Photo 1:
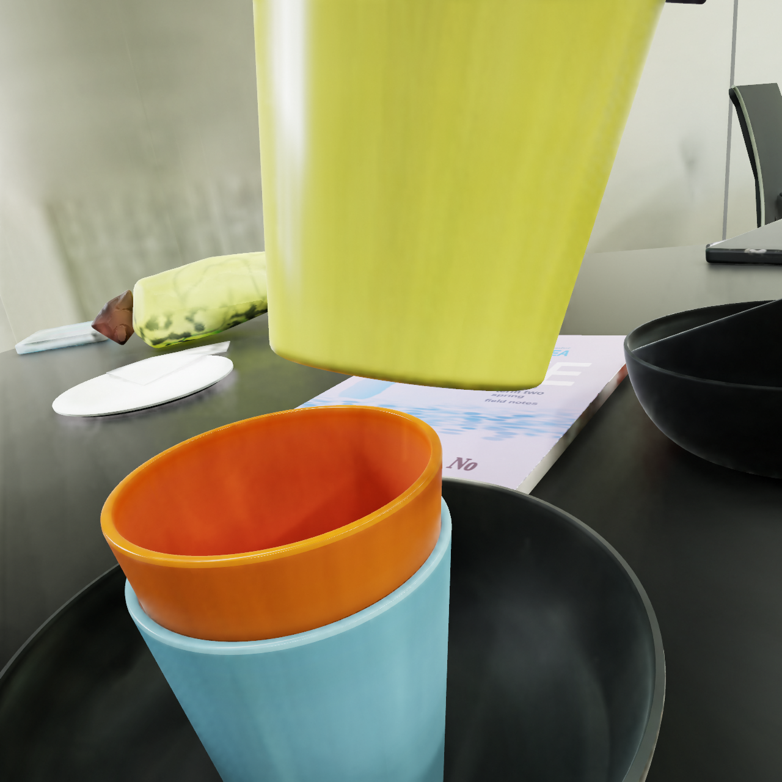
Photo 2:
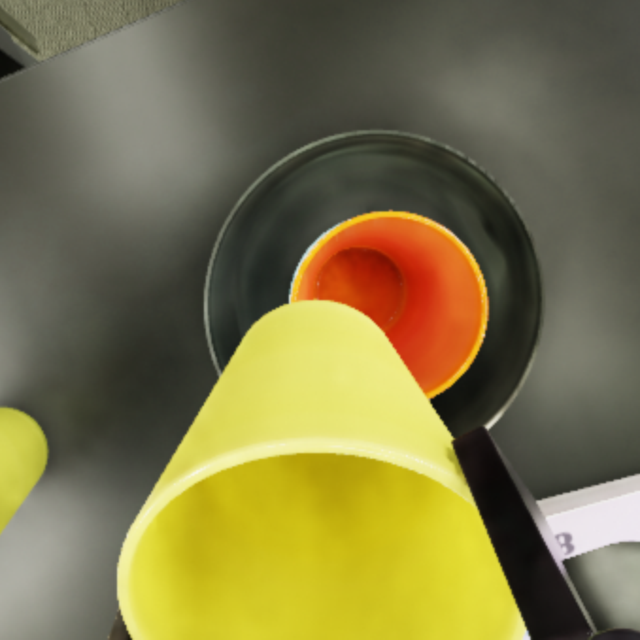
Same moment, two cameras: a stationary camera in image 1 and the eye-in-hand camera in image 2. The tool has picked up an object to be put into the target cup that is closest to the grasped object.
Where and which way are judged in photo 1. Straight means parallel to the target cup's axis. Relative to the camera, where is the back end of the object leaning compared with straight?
Away from the camera

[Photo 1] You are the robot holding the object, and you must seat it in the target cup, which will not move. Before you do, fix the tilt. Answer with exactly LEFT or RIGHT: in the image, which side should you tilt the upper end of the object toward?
LEFT

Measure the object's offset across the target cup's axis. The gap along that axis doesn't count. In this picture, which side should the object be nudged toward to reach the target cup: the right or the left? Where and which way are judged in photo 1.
It should be nudged toward the left.

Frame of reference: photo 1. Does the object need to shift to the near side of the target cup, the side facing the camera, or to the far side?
far
